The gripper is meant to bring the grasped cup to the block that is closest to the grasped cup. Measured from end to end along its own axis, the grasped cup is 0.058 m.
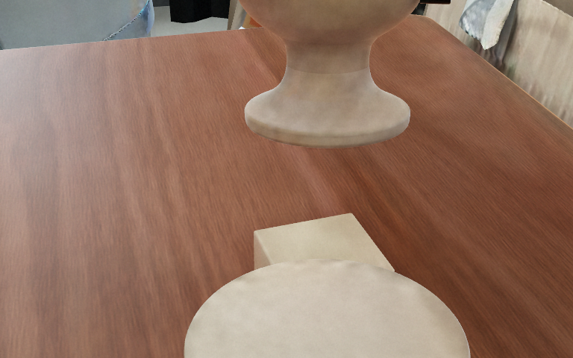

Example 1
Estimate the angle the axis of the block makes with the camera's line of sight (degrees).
56°
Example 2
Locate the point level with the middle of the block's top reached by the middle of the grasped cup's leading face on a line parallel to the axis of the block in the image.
(324, 224)
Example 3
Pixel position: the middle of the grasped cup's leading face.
(326, 122)
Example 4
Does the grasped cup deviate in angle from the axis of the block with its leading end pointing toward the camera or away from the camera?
toward
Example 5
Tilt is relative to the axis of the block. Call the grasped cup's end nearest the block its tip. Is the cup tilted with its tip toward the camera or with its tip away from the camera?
It's tilted 7° with its tip toward the camera.
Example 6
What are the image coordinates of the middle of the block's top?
(321, 248)
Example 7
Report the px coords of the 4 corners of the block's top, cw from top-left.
(252, 229), (352, 211), (397, 269), (286, 292)
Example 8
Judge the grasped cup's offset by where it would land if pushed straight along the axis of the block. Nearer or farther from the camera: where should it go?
nearer
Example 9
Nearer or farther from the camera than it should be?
farther
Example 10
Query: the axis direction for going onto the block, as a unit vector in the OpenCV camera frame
[0.01, 0.87, 0.49]
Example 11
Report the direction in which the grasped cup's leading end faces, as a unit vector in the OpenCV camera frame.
[0.01, 0.93, 0.38]
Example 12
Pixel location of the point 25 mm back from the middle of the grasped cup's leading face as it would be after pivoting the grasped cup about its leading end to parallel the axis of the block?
(328, 27)
